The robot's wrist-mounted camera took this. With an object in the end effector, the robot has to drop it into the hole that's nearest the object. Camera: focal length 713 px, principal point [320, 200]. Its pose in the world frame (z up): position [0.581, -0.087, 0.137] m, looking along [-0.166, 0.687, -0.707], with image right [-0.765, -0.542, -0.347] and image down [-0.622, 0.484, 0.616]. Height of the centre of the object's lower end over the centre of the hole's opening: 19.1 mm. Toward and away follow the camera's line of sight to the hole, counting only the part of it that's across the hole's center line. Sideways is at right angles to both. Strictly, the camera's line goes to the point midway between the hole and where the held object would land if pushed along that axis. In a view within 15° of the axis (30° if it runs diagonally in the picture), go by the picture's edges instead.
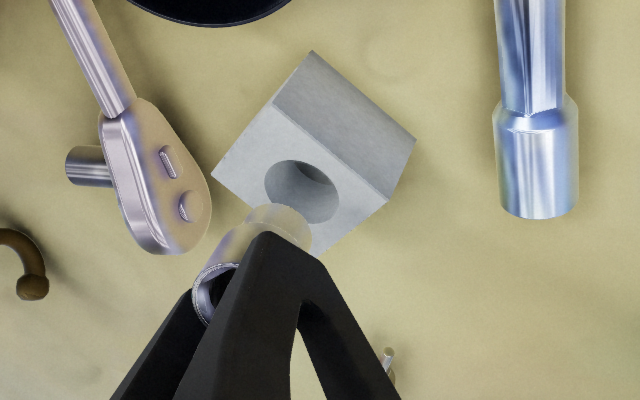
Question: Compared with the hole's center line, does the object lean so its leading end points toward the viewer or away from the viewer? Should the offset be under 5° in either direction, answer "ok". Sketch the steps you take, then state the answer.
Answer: If it were straight, the object would be seen about 49° from end-on
It's seen about 34° from end-on
Its back end leans 49 - 34 = 15° toward the viewer, so its leading end points away from the viewer
Final answer: away
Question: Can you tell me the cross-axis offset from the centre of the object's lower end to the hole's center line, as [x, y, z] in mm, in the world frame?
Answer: [-0.9, 5.8, 0.0]
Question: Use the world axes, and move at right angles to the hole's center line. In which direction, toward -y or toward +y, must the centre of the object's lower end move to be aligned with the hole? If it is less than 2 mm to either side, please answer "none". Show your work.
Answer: Move to the right ≈ -0.2 mm, along [-0.98, -0.20, 0.00]
Move away from the viewer ≈ 5.8 mm, along [-0.20, 0.98, 0.00]
y: -0.2 × -0.2 + 5.8 × 0.98 = 5.7 mm
Final answer: +y
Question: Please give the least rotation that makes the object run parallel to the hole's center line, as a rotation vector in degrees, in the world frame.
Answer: [-15, -1, 0]
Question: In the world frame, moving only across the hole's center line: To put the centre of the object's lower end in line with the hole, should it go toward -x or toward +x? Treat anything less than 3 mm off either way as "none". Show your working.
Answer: Move to the right ≈ -0.2 mm, along [-0.98, -0.20, 0.00]
Move away from the viewer ≈ 5.8 mm, along [-0.20, 0.98, 0.00]
x: -0.2 × -0.98 + 5.8 × -0.2 = -1.0 mm
Final answer: none
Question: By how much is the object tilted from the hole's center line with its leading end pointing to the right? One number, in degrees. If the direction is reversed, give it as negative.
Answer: -2
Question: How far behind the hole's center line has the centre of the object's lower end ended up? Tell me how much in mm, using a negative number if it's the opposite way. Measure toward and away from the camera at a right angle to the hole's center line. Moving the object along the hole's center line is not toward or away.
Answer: -5.8
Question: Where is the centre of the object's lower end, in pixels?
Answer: [277, 234]
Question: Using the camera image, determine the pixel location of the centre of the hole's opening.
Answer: [301, 192]
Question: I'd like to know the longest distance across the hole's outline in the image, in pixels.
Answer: 80
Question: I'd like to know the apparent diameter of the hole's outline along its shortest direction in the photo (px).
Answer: 56
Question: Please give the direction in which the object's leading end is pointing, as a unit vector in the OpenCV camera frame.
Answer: [0.22, -0.46, 0.86]
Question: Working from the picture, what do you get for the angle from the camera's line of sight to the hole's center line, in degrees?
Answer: 45
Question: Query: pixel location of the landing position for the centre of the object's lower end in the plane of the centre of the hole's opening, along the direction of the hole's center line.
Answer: [311, 177]
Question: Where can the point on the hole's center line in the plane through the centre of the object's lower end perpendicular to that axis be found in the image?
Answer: [267, 249]
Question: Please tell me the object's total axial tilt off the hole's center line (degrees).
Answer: 15
